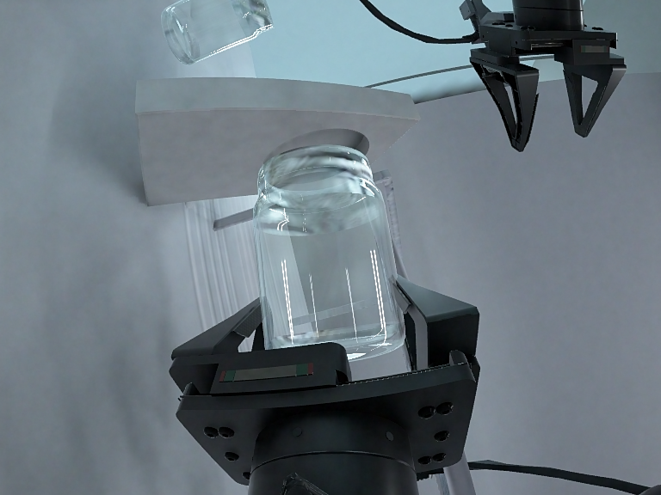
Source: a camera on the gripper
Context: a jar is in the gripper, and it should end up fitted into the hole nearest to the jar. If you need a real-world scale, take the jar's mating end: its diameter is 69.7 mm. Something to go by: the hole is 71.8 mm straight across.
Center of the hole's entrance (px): (316, 159)
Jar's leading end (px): (313, 171)
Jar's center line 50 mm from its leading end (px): (323, 250)
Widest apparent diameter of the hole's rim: 111 px
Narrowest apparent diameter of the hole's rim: 49 px
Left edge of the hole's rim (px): (263, 174)
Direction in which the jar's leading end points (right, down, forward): [-0.13, -0.97, 0.21]
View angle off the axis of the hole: 64°
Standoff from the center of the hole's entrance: 11 mm
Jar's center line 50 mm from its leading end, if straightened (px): (334, 248)
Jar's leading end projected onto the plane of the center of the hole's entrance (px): (309, 155)
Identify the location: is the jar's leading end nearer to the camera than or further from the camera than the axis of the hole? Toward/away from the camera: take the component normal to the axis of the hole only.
Nearer
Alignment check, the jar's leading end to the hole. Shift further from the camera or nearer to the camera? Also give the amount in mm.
Further, 8 mm
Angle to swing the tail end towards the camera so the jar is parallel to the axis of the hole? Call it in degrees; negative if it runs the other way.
-1
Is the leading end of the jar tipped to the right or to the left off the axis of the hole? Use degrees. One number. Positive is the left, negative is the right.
-7
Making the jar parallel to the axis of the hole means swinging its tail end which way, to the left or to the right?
Right
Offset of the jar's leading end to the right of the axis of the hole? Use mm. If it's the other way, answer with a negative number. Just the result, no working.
-4
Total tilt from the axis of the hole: 7°
